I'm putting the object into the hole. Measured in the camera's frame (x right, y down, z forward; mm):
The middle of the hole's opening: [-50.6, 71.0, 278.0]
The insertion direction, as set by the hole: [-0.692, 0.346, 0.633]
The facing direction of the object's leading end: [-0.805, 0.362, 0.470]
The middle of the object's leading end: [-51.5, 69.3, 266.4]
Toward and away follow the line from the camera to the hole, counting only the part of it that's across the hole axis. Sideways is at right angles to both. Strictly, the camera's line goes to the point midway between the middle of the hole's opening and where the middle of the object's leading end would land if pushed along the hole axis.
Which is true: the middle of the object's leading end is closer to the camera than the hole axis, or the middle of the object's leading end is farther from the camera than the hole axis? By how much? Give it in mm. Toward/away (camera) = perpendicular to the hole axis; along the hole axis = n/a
9 mm closer

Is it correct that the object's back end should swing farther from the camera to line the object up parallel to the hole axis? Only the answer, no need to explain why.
No

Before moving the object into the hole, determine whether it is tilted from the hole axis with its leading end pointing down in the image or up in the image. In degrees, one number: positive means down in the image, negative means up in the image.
1
